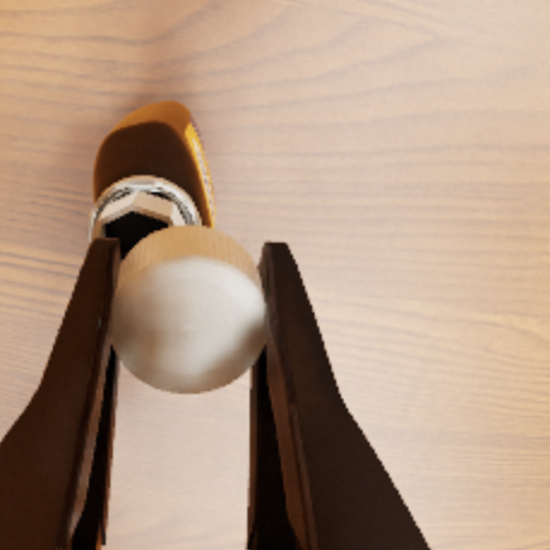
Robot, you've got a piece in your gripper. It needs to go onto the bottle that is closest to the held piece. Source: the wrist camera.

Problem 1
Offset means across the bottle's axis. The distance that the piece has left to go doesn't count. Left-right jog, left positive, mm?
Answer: 12.9 mm
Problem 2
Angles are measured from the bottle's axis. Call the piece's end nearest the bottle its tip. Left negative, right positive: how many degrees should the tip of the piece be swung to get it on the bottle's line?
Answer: 3.5°
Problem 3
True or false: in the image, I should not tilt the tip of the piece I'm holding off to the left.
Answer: True
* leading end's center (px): (188, 293)
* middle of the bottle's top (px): (136, 254)
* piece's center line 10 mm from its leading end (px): (188, 316)
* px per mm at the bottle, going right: 4.2
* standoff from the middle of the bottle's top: 18.5 mm
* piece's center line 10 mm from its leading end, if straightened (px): (185, 316)
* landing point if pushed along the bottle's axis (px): (192, 259)
